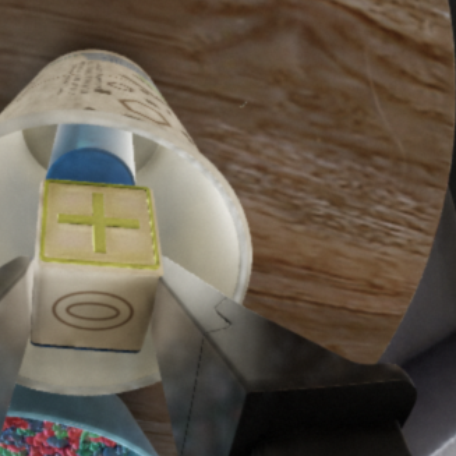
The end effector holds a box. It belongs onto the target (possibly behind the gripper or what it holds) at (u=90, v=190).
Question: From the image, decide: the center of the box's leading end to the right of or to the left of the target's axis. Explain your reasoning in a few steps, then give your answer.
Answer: Leading end at (91, 224), target at (90, 190)
Gap along the axis ≈ 28.0 mm
Pushed straight on, it lands at (94, 178)
Its miss has a component of 3.6 px right
Scale that way ≈ 3.14 px/mm
Offset = 3.6 / 3.14 = 1.1 mm
=> Right
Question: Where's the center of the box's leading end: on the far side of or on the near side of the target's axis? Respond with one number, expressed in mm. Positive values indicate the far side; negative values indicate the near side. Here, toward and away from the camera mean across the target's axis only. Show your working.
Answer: Leading end at (91, 224), target at (90, 190)
Gap along the axis ≈ 28.0 mm
Pushed straight on, it lands at (94, 178)
Its miss has a component of 12.8 px to the near side
Scale that way ≈ 2.79 px/mm
Offset = 12.8 / 2.79 = 4.6 mm
=> -4.6
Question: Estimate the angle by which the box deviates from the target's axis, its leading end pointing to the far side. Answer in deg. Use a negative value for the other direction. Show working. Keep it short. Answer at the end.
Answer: If it were straight, the box would be seen about 32° from end-on
It's seen about 41° from end-on
Its back end leans 41 - 32 = 9° to the far side, so its leading end points to the near side
=> -9
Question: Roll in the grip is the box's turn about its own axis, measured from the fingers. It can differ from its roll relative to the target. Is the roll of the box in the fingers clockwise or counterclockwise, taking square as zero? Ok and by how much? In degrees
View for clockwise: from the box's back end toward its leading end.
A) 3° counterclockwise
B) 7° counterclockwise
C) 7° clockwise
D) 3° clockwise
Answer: C
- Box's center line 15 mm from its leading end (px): (90, 263)
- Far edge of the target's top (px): (87, 230)
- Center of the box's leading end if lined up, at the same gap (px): (86, 238)
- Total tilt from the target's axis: 10°
